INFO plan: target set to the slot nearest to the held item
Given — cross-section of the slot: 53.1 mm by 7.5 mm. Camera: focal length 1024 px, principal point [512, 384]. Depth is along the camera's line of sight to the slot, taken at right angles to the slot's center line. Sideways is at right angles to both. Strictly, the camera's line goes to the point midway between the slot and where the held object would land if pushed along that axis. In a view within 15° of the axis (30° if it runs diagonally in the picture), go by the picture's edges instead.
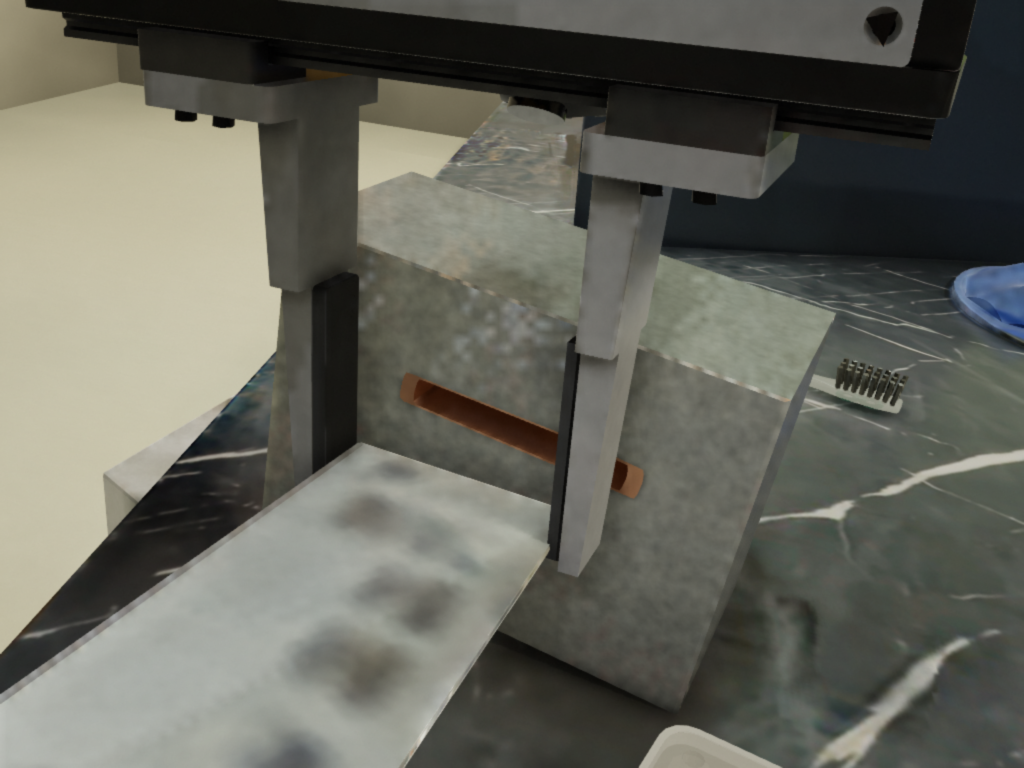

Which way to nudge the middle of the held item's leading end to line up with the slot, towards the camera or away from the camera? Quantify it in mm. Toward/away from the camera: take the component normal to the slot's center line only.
towards, 4.2 mm

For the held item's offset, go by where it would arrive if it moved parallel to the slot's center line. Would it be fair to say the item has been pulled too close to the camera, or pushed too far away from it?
pushed

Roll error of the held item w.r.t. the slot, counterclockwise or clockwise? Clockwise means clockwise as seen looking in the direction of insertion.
counterclockwise

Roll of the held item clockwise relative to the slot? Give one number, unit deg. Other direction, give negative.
-3

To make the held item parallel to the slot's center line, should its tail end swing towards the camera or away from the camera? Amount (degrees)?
away, 6°

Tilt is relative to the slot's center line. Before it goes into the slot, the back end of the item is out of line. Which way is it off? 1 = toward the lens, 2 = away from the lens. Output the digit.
1

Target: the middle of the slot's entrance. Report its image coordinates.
[516, 432]

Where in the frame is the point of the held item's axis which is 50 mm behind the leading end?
[343, 596]

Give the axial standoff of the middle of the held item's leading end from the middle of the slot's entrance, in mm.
20.8 mm

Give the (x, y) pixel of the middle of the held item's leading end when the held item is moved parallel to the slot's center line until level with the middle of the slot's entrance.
[503, 440]

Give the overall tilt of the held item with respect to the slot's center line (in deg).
6°
